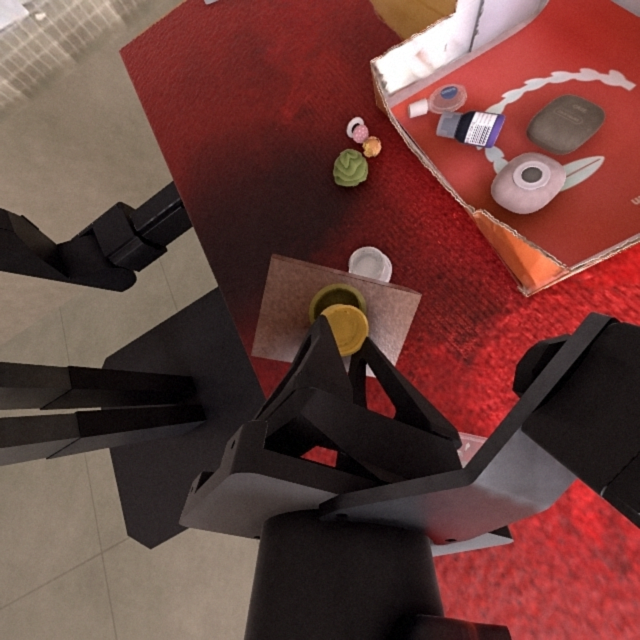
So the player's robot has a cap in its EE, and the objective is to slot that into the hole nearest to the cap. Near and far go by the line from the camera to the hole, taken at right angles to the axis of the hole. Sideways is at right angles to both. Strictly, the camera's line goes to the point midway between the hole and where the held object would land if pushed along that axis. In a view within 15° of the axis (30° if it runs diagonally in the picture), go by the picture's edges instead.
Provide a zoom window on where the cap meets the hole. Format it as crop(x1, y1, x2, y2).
crop(280, 260, 400, 380)
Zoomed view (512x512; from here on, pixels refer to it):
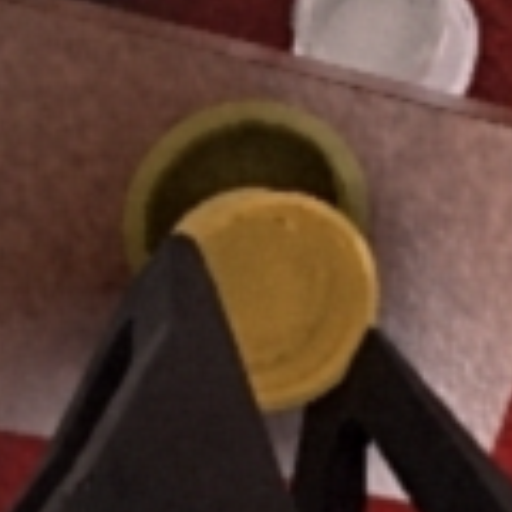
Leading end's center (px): (246, 284)
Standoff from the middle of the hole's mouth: 5.3 mm
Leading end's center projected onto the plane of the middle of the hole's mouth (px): (239, 273)
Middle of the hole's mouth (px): (247, 223)

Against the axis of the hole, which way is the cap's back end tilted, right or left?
Right

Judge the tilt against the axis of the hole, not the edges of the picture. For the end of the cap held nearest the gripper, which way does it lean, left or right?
right
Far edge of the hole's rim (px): (294, 305)
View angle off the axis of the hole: 21 degrees
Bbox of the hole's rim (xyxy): [143, 120, 349, 320]

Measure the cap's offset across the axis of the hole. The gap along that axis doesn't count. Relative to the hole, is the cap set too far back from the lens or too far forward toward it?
Too far back from the lens, 6.5 mm.

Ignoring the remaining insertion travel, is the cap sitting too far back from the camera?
Yes.
